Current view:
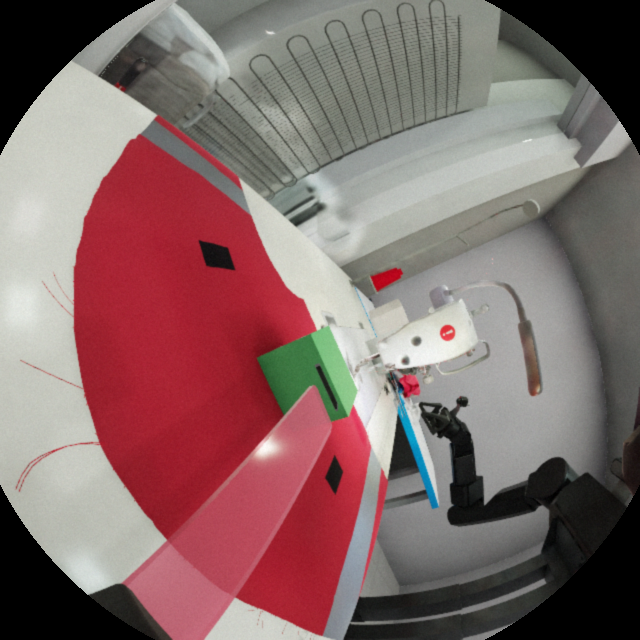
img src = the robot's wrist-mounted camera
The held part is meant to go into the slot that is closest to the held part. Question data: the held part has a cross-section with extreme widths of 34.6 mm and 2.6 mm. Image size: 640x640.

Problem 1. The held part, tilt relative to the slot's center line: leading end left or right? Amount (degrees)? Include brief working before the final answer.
Leading end at [323, 407]
50 mm back along its center line: [291, 457]
If it were straight, that would be at [294, 451]
The difference has a component of 3.7 px left
At about 2.08 px/mm, that's 3.7 / 2.08 = 1.8 mm
Its back end leans asin(1.8 / 50) = 2° that way, so its leading end points right
Final answer: Right, 2 degrees

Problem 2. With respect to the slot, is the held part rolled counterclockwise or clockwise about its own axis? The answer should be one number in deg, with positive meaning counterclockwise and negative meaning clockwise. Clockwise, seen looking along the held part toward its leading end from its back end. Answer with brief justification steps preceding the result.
Across its leading end, its midline runs from [314, 385] to [331, 427]
Matched to the slot, that would run from [312, 386] to [333, 427]
So it's rolled about 5° clockwise
Final answer: -5

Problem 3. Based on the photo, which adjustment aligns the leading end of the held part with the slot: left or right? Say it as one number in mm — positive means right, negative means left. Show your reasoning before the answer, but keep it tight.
Leading end at [323, 407], slot at [327, 388]
Gap along the axis ≈ 28.5 mm
Pushed straight in, it lands at [333, 391]
Its miss has a component of 5.5 px right
Scale that way ≈ 1.33 px/mm
Offset = 5.5 / 1.33 = 4.1 mm
Final answer: -4.1

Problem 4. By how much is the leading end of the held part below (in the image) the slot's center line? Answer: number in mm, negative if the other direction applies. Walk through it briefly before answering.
Leading end at [323, 407], slot at [327, 388]
Gap along the axis ≈ 28.5 mm
Pushed straight in, it lands at [333, 391]
Its miss has a component of 2.9 px down in the image
Scale that way ≈ 1.25 px/mm
Offset = 2.9 / 1.25 = 2.3 mm
Final answer: 2.3

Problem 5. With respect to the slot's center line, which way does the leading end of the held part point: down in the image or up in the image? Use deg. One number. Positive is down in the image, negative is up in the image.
-5

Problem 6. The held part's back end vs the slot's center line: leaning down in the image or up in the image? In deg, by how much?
Down, 5 degrees

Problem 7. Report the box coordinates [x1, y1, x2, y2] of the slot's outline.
[316, 365, 337, 408]

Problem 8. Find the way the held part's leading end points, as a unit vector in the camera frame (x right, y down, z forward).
[0.30, -0.17, 0.94]

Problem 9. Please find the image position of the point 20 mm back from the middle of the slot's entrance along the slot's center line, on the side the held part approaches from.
[320, 398]
